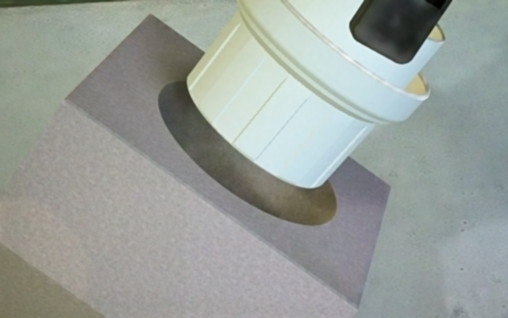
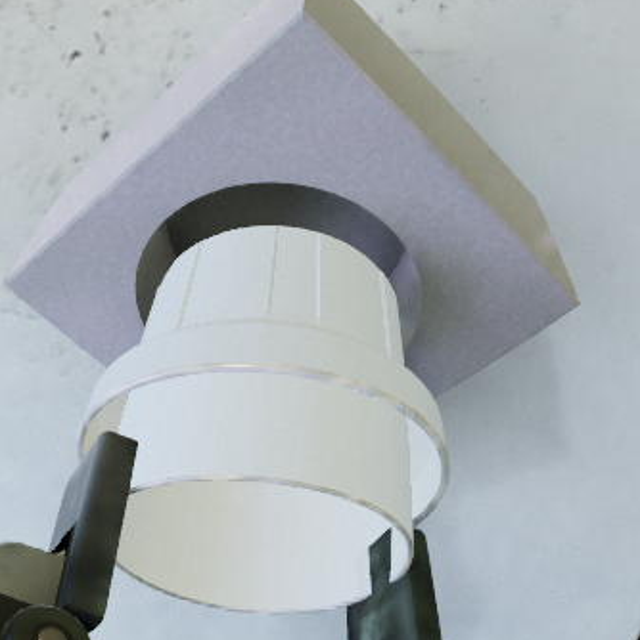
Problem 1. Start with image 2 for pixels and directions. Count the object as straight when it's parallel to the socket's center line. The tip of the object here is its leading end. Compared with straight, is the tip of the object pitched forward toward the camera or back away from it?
The tip is pitched forward toward the camera.

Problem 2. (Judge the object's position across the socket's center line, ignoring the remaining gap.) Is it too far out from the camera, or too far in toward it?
Too far in toward the camera, 3.5 mm.

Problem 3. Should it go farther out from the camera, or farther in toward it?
Farther out from the camera, 3.5 mm.
